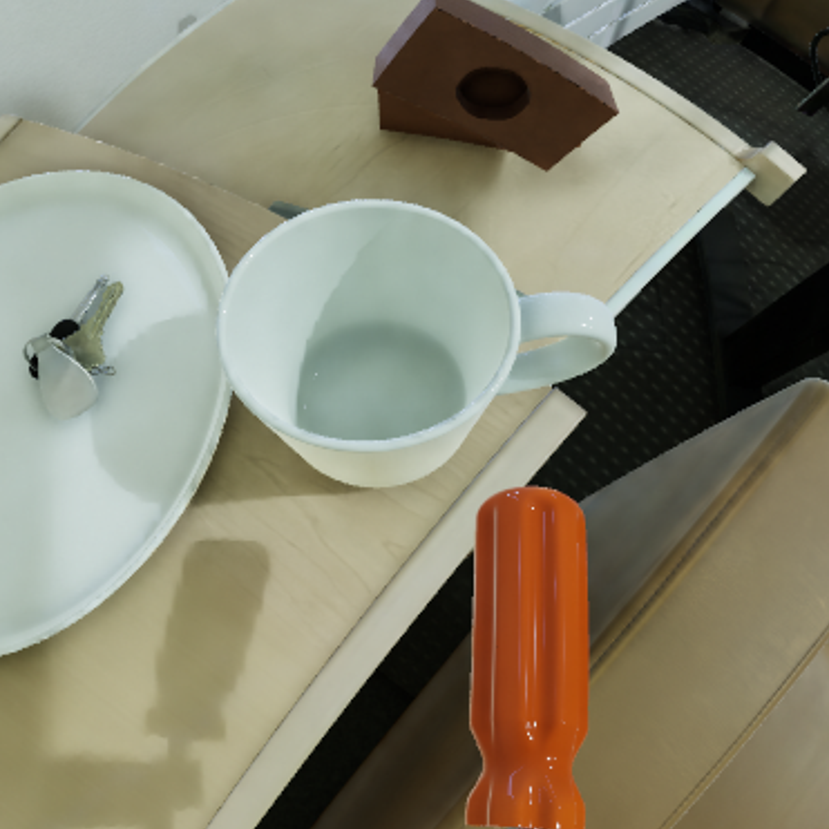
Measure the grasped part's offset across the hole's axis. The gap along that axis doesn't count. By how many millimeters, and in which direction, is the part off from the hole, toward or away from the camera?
9.2 mm toward the camera

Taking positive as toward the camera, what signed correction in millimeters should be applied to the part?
-9.2 mm

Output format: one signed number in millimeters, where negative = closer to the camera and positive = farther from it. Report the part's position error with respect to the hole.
-9.2

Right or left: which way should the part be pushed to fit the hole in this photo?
It should be pushed to the left.

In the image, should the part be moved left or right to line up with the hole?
Left

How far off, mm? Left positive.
-2.5 mm
